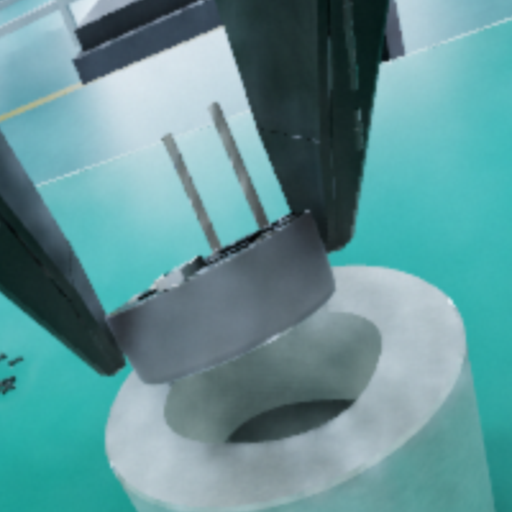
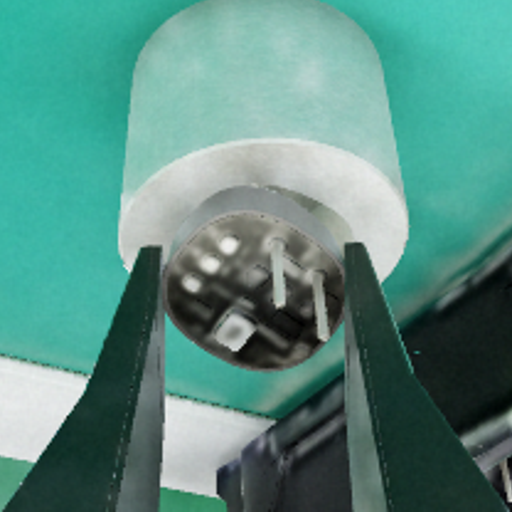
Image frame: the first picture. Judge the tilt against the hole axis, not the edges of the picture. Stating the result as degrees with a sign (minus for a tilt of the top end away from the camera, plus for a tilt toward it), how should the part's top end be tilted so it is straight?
+22.6°

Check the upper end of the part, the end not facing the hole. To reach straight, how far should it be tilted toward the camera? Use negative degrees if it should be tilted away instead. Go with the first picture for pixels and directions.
22.6°

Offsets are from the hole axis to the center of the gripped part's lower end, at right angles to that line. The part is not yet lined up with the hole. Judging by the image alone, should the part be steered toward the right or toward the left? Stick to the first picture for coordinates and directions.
Toward the right

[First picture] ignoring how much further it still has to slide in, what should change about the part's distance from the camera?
make it closer

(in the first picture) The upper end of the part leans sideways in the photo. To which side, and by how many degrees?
Left, 3.0°

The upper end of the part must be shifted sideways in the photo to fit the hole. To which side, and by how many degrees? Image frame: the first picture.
Right, 3.0°
